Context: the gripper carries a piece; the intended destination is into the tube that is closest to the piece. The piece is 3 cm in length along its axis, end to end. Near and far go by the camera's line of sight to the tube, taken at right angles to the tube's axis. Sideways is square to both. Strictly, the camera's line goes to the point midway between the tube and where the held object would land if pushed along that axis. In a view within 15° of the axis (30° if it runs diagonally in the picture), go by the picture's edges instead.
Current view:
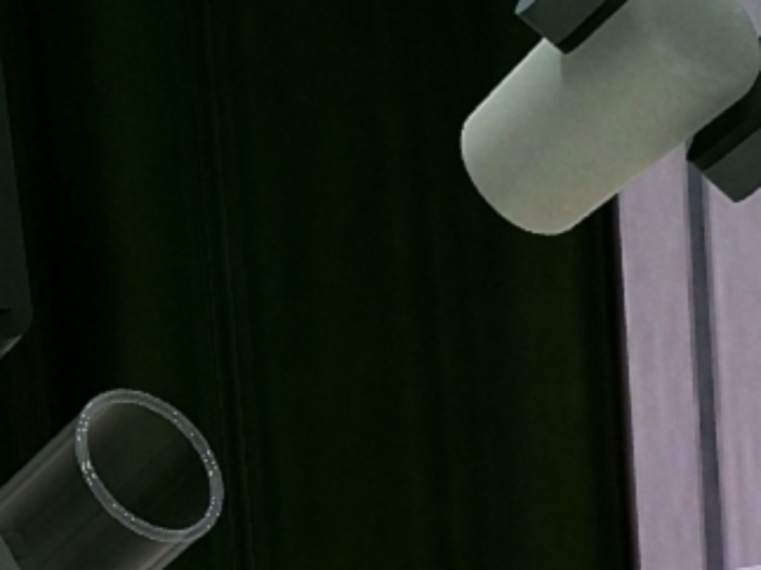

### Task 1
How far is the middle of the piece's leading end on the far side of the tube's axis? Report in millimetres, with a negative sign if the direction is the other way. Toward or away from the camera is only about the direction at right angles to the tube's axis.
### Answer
+6.4

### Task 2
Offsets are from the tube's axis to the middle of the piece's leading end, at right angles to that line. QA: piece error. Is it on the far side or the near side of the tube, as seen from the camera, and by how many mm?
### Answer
Far side, 6.4 mm

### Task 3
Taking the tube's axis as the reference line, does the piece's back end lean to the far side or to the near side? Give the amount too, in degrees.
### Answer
1° to the far side

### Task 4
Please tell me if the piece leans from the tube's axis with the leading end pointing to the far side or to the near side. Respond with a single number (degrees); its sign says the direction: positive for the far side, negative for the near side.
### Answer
-1

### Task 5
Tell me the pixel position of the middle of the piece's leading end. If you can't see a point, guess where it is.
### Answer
(516, 175)

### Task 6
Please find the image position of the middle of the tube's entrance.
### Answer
(152, 463)

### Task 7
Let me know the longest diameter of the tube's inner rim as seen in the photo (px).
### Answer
151

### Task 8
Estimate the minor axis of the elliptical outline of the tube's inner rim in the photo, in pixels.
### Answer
100

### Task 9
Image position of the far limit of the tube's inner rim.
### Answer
(189, 429)

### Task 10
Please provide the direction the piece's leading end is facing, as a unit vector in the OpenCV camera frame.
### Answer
[-0.57, 0.50, 0.66]

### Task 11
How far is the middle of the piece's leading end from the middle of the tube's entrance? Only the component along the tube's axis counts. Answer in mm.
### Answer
61.2 mm

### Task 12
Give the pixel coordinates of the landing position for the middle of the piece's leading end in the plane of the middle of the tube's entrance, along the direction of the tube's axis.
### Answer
(201, 462)

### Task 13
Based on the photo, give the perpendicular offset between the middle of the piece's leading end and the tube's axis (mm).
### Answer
7.5
